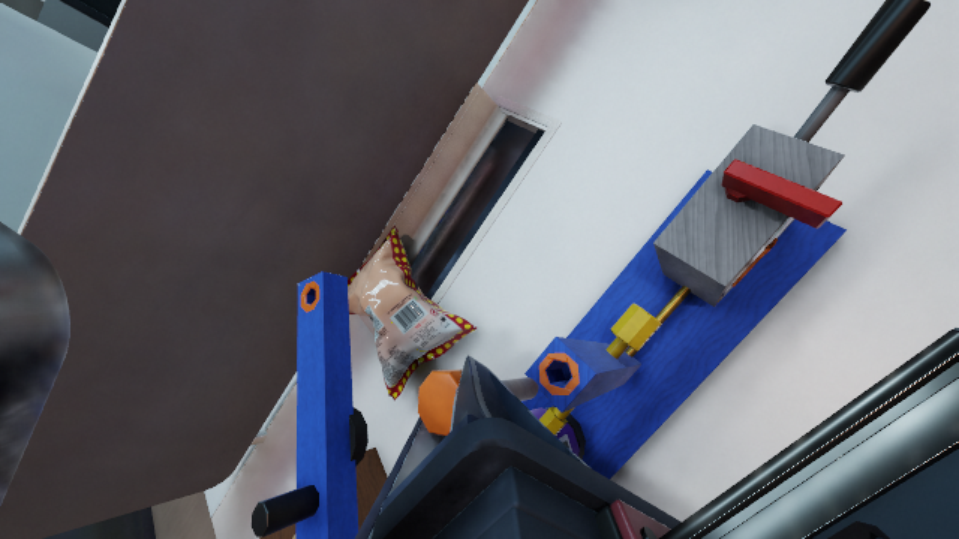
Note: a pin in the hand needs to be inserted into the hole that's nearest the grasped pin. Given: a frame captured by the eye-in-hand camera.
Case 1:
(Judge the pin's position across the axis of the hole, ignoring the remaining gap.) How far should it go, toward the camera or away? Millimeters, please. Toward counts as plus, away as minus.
+13 mm
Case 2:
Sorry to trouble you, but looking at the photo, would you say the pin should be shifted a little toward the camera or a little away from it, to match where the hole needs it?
toward
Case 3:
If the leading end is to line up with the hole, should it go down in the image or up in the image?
Up
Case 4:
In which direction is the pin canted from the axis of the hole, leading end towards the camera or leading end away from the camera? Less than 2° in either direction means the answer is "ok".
Towards
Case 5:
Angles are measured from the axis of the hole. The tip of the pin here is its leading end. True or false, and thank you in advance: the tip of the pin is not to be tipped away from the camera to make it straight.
False
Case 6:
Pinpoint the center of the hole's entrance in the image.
(558, 373)
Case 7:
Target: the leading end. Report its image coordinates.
(532, 387)
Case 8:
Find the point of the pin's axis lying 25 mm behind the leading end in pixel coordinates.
(507, 391)
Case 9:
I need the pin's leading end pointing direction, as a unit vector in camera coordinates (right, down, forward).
[0.57, 0.20, 0.79]
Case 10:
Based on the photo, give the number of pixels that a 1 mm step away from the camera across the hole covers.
1.9
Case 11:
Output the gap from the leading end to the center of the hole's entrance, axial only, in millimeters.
6
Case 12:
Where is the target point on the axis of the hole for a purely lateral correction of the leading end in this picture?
(554, 374)
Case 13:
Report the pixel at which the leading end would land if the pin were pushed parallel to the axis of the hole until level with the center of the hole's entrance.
(537, 386)
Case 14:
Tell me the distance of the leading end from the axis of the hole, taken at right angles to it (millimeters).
13
